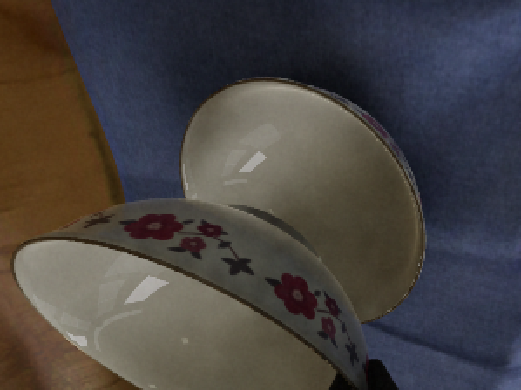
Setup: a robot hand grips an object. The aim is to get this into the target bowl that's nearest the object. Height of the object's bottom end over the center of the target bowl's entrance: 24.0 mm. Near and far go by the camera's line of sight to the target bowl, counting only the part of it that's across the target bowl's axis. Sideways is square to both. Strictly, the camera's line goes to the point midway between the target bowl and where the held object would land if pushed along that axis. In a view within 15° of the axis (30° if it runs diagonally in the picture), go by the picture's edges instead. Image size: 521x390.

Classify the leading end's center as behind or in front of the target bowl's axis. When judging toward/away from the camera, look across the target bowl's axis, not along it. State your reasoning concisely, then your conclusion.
Leading end at (262, 253), target bowl at (292, 220)
Gap along the axis ≈ 24.0 mm
Pushed straight in, it lands at (302, 214)
Its miss has a component of 12.1 px toward the viewer
Scale that way ≈ 2.2 px/mm
Offset = 12.1 / 2.2 = 5.5 mm
Answer: in front

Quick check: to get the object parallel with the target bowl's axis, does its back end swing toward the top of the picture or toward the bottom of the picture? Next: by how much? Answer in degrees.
13° up
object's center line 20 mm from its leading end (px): (229, 309)
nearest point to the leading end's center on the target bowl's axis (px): (251, 260)
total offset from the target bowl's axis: 5.6 mm
